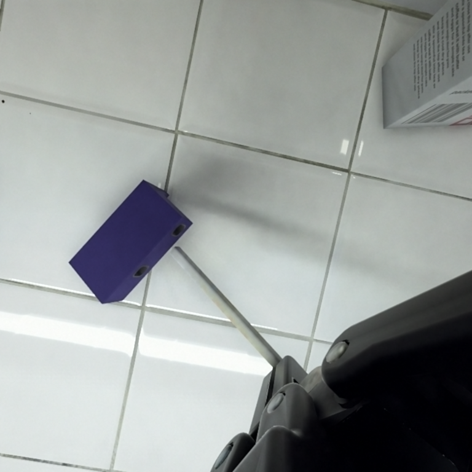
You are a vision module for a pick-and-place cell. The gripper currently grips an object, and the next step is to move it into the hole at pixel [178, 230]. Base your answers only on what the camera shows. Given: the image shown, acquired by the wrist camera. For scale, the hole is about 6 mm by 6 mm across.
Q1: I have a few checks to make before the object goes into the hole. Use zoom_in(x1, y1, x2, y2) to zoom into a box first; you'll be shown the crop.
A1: zoom_in(130, 200, 230, 300)
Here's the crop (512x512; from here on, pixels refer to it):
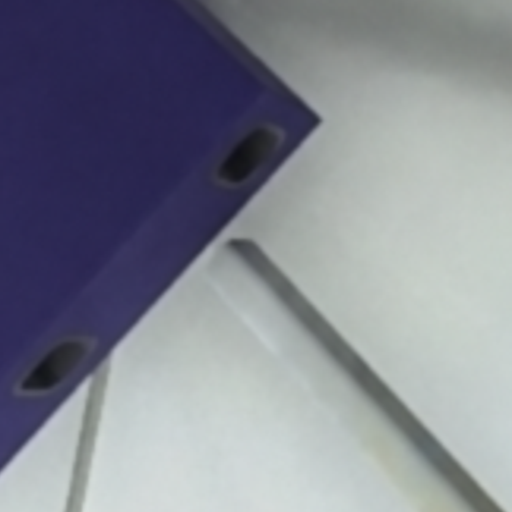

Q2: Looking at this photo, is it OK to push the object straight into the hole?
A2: No. Tilt the object's rear end 7 deg to the far side, pivoting on its leading end. Roll it 13 deg clockwise, as seen from its rear end. Shift the object 7.8 mm right and 8.0 mm to the near side. Then push it straight in.
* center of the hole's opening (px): [248, 156]
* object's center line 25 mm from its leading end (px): [401, 446]
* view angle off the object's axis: 62 deg
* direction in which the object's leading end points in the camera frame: [-0.69, -0.64, 0.35]
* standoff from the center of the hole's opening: 2.7 mm
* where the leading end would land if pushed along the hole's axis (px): [210, 239]
